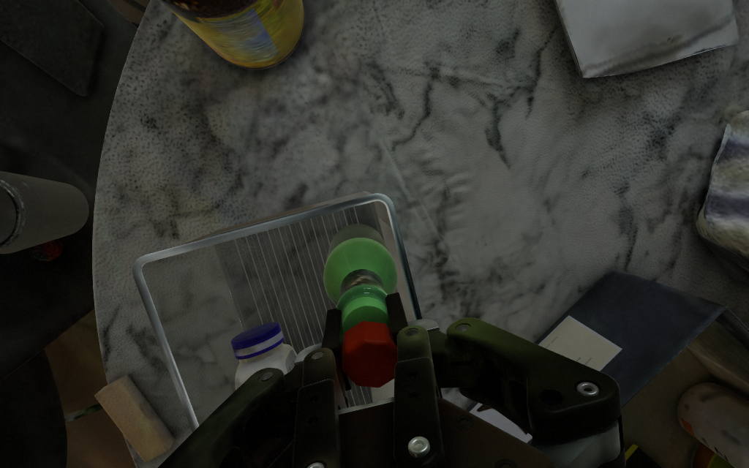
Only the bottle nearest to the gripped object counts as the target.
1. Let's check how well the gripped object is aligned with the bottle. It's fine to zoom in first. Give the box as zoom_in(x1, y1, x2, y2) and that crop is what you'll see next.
zoom_in(320, 270, 450, 400)
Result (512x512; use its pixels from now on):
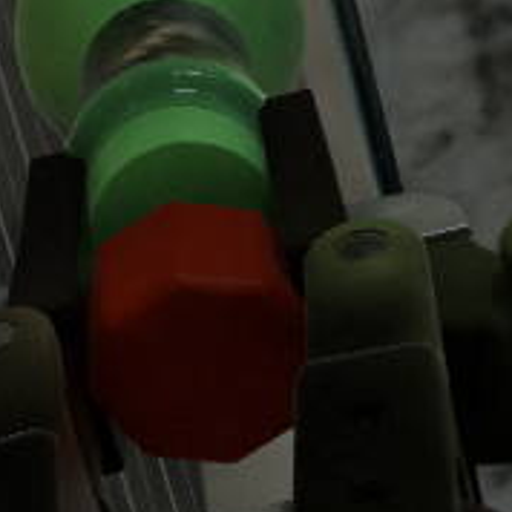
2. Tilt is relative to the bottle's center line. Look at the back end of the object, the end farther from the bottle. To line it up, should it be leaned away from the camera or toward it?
Toward it
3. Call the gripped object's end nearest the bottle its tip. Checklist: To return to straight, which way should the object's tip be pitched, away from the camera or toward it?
The tip should be pitched 12° away from the camera.
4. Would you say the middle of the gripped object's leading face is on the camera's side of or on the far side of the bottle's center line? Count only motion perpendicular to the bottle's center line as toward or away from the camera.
far side
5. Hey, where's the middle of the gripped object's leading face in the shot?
(196, 296)
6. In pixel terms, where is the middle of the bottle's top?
(188, 235)
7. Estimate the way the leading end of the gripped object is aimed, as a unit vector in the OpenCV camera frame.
[-0.08, -0.35, 0.93]
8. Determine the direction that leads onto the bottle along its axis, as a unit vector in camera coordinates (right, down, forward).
[-0.06, -0.15, 0.99]
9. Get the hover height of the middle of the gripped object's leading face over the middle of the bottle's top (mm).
6.4
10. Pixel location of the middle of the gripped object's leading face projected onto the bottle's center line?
(190, 258)
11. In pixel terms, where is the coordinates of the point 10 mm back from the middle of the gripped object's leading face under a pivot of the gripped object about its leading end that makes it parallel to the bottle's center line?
(202, 337)
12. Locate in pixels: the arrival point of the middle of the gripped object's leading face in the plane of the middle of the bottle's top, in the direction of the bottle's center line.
(193, 271)
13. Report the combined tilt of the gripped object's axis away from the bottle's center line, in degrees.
12
